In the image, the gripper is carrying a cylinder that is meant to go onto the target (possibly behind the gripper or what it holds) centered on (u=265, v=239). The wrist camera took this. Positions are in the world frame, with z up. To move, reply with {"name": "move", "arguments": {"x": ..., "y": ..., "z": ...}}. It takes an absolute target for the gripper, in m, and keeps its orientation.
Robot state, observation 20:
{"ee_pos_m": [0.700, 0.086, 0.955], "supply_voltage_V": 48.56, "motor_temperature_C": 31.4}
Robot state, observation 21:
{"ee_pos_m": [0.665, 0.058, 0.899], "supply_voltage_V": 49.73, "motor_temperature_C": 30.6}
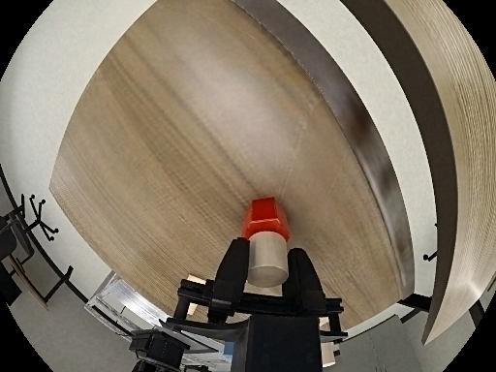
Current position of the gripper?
[0.665, 0.058, 0.899]
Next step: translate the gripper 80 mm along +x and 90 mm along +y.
{"name": "move", "arguments": {"x": 0.745, "y": 0.148, "z": 0.899}}
